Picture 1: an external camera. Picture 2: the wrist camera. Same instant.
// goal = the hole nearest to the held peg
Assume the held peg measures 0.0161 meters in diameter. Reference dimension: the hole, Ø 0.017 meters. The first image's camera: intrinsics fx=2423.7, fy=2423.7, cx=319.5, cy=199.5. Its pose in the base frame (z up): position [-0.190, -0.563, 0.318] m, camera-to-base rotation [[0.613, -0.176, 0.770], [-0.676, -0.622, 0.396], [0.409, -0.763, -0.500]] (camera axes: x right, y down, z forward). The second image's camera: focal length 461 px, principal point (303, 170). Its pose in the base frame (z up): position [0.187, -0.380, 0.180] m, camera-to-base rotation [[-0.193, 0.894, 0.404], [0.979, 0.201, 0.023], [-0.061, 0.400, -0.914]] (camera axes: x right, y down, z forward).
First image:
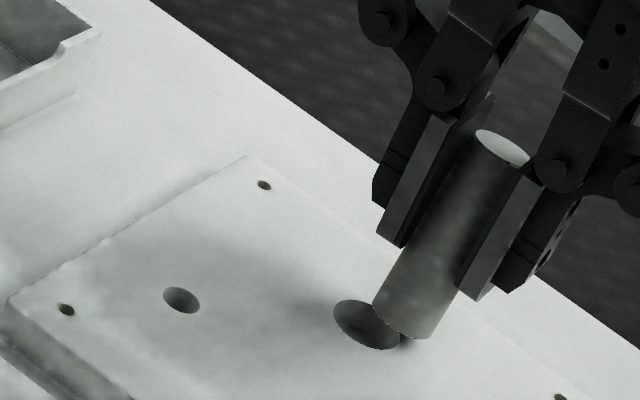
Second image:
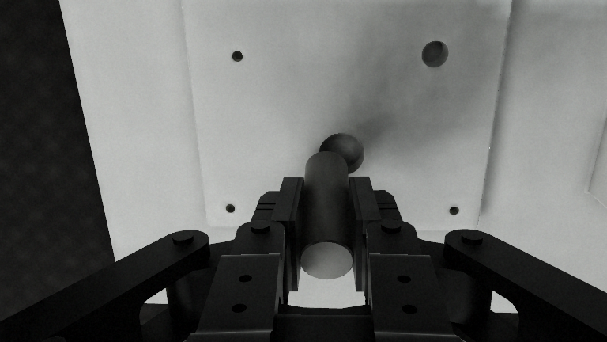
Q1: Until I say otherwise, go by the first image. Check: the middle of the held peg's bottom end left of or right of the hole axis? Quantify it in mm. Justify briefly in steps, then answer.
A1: Leading end at (400, 320), hole at (367, 323)
Gap along the axis ≈ 3.8 mm
Pushed straight in, it lands at (393, 331)
Its miss has a component of 27.4 px right
Scale that way ≈ 4.25 px/mm
Offset = 27.4 / 4.25 = 6.4 mm
So: right, 6.4 mm
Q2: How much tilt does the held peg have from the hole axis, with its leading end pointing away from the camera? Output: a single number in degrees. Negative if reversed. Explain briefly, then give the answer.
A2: Leading end at (400, 320)
30 mm back along its center line: (463, 216)
If it were straight, that would be at (456, 223)
The difference has a component of 10.9 px farther from the camera
At about 2.1 px/mm, that's 10.9 / 2.1 = 5.2 mm
Its tail end leans asin(5.2 / 30) = 10° that way, so its leading end points closer to the camera
So: -10
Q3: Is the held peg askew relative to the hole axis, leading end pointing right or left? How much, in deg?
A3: left, 1 degree
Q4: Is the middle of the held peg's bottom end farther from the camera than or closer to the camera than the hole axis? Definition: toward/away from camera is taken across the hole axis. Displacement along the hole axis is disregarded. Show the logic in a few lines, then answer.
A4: The first image: leading end at (400, 320), hole at (367, 323)
The second image: leading end at (326, 168), hole at (341, 154)
Let g be the gap along the axis, d the offset away from the first image's camera, and s the offset to the right in the first image
s ≈ 6.4 mm
In the first image it looks 4.7 mm out along the axis: 0.85 g + 0.53 d = 4.7
In the second image it looks 5.0 mm out along the axis: 0.37 g + 0.92 d + 0.14 s = 5.0
Solving: g = 3.7 mm, d = 3.0 mm
So: farther
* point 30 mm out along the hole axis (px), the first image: (421, 227)
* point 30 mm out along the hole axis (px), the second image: (342, 189)
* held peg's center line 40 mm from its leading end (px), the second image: (326, 240)
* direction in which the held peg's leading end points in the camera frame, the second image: [0.04, -0.55, 0.83]
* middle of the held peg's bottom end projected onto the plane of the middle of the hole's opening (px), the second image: (326, 164)
